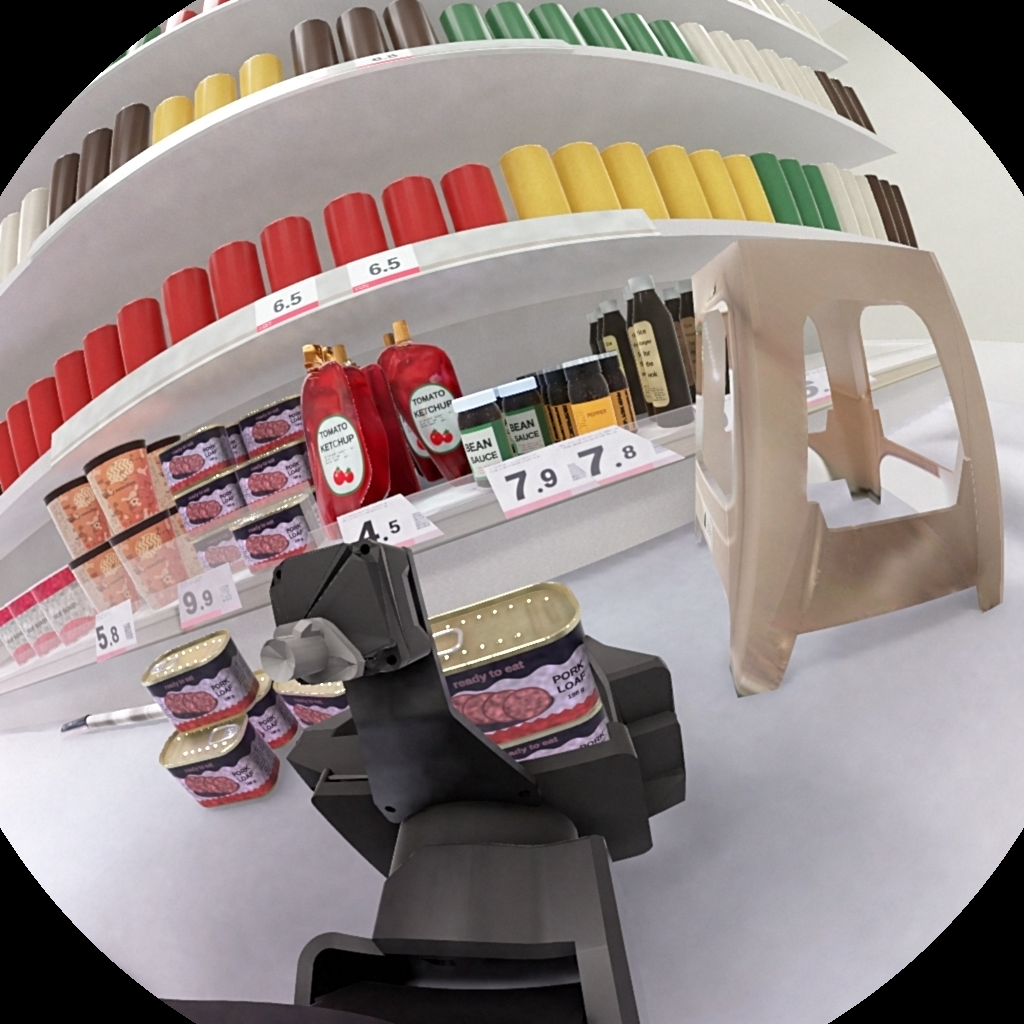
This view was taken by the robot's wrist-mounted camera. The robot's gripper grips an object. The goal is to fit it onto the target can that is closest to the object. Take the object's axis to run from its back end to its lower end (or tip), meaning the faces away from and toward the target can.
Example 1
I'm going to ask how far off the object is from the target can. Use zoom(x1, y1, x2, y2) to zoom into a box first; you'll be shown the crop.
zoom(350, 530, 690, 870)
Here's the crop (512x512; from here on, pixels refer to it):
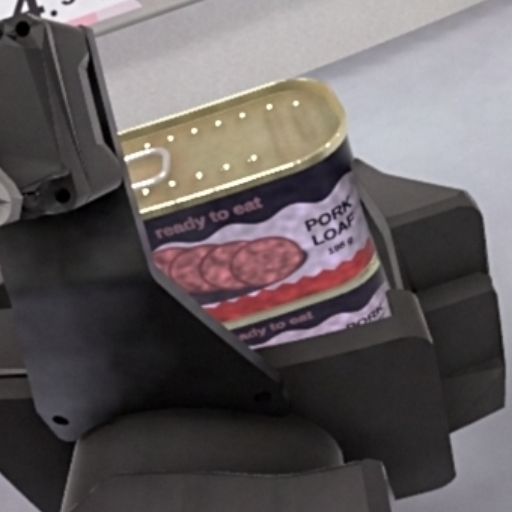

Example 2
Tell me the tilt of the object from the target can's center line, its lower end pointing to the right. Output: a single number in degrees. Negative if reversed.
0.6

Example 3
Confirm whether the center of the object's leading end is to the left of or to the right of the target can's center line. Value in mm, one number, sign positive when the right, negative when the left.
-2.4

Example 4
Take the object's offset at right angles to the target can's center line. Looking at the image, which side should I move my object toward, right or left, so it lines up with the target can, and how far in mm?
Right, 2.4 mm

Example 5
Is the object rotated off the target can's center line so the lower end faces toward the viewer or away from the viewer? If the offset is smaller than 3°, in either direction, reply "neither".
neither

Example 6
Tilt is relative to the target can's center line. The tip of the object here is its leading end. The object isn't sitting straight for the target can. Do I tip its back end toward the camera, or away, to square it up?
Toward

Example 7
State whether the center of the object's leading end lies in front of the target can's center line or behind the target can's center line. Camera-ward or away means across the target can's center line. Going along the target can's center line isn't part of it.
In front

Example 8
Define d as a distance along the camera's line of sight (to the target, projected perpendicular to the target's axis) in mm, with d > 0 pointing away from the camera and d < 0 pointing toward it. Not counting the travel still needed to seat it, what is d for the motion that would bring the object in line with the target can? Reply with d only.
6.2

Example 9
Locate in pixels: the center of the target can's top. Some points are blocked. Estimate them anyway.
(251, 261)

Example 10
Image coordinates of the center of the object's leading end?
(248, 270)

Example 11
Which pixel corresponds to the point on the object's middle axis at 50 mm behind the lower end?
(204, 167)

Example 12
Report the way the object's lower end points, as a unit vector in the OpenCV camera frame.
[0.30, 0.92, 0.26]

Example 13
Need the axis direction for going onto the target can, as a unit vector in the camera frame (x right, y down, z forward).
[0.28, 0.91, 0.29]

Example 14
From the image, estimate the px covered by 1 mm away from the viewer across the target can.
1.7

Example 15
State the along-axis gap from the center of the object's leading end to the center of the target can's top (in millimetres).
1.9 mm

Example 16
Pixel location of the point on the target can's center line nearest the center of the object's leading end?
(249, 258)

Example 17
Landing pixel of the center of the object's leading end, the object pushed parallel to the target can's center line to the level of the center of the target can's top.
(249, 274)
